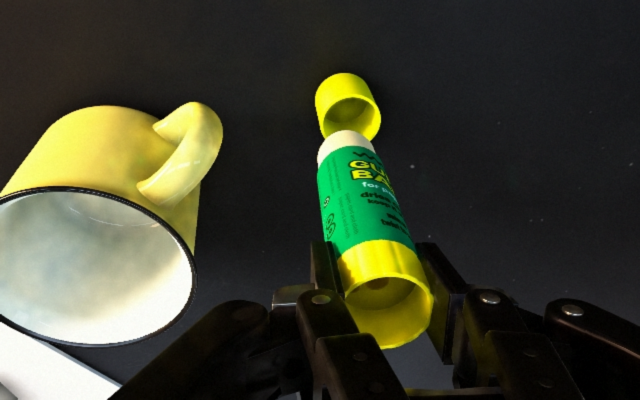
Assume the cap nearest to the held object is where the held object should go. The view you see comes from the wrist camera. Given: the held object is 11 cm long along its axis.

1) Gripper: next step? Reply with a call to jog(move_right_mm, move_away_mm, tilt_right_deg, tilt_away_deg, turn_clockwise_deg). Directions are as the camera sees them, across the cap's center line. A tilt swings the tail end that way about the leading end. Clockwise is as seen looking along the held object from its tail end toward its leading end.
jog(6.9, -4.6, 1, 7, 0)

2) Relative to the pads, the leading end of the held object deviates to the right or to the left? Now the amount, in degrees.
Right, 0.4 degrees
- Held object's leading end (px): [345, 153]
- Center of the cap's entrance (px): [350, 122]
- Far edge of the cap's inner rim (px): [357, 145]
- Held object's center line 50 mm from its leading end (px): [358, 207]
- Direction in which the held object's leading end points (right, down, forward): [-0.06, -0.50, 0.86]
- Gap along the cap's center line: 18.7 mm
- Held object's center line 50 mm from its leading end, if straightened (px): [363, 218]
